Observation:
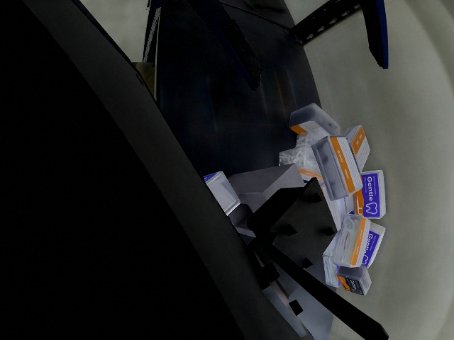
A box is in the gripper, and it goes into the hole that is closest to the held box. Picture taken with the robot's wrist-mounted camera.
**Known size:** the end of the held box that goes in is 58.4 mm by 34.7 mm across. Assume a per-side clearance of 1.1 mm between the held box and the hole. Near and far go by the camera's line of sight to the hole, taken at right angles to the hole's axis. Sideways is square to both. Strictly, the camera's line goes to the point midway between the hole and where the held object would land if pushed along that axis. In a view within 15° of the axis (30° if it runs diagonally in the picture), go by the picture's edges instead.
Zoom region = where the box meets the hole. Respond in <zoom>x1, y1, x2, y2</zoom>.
<zoom>150, 80, 320, 250</zoom>
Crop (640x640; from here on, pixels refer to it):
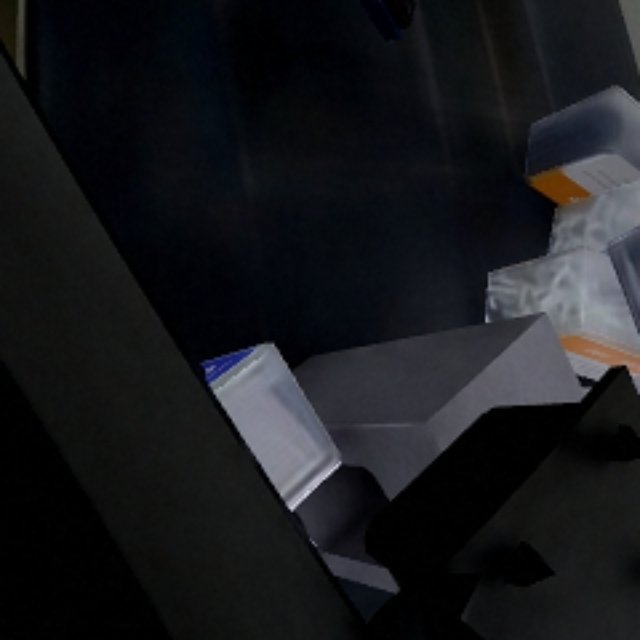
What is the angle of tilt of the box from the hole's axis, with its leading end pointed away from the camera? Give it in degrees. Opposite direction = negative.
5
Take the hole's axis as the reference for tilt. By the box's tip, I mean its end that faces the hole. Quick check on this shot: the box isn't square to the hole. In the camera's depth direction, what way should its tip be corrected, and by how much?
Toward the camera, 5°
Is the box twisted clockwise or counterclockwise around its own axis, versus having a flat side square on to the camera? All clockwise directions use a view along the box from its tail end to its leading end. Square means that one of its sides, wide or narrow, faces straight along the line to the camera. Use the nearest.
Clockwise
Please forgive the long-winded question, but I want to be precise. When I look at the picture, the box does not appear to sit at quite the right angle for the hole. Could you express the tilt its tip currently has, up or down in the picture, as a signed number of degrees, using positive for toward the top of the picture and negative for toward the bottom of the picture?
+3°
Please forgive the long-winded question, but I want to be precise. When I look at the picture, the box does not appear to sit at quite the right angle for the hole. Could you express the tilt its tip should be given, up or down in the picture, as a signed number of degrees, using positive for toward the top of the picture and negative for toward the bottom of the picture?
-3°
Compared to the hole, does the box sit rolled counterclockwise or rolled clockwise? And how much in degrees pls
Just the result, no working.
0°
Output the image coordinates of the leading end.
(255, 407)
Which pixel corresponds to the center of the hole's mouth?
(340, 515)
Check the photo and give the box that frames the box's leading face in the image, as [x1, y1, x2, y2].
[181, 338, 347, 459]
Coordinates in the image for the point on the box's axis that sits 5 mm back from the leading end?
(242, 418)
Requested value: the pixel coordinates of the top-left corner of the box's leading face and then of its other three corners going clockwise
(181, 368), (276, 338), (347, 454), (240, 459)
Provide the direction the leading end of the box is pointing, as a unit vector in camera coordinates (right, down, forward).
[0.67, -0.51, 0.54]
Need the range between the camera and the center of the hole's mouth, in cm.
20.9 cm
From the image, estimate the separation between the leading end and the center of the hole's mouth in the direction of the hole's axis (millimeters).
4.8
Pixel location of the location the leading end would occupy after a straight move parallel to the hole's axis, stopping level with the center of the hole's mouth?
(269, 397)
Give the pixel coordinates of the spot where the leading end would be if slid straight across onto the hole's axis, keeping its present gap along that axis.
(328, 525)
